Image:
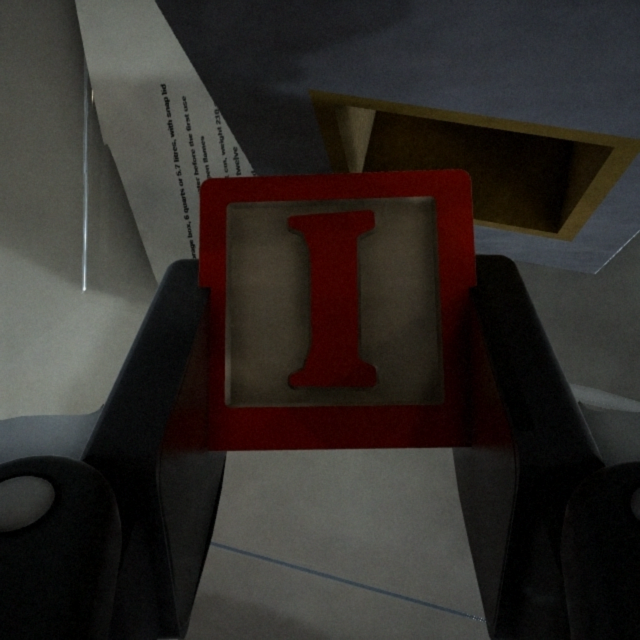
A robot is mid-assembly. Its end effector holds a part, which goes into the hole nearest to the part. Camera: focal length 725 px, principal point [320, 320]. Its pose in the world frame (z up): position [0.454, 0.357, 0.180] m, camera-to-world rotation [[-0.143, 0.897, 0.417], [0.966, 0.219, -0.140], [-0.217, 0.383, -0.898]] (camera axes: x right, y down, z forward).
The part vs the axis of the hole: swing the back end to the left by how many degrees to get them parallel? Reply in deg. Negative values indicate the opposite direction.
13.7

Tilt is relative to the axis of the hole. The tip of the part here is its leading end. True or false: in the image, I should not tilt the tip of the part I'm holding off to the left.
True

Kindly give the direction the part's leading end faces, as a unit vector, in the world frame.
[-0.82, -0.26, -0.52]

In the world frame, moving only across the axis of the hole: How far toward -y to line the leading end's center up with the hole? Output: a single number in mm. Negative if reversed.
-14

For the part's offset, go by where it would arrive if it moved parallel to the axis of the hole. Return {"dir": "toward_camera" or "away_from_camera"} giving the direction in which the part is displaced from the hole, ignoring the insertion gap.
{"dir": "toward_camera"}

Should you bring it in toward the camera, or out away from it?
Out away from it

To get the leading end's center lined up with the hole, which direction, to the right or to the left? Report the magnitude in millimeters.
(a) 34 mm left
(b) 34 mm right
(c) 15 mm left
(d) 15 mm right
d

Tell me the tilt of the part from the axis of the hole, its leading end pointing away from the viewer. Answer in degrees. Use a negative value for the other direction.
0.5

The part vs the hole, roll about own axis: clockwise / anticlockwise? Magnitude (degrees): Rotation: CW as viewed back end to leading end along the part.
4.3° clockwise

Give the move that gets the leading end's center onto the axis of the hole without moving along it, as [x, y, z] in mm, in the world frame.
[1.8, 14.4, -3.2]
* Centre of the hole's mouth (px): [460, 177]
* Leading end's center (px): [338, 215]
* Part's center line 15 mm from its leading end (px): [340, 330]
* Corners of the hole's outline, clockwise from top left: [333, 103], [615, 147], [557, 233], [355, 198]
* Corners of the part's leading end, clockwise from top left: [199, 178], [470, 168], [440, 243], [244, 249]
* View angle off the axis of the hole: 68.9°
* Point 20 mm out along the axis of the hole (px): [430, 322]
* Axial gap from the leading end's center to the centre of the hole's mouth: 9 mm
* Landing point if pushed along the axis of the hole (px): [353, 148]
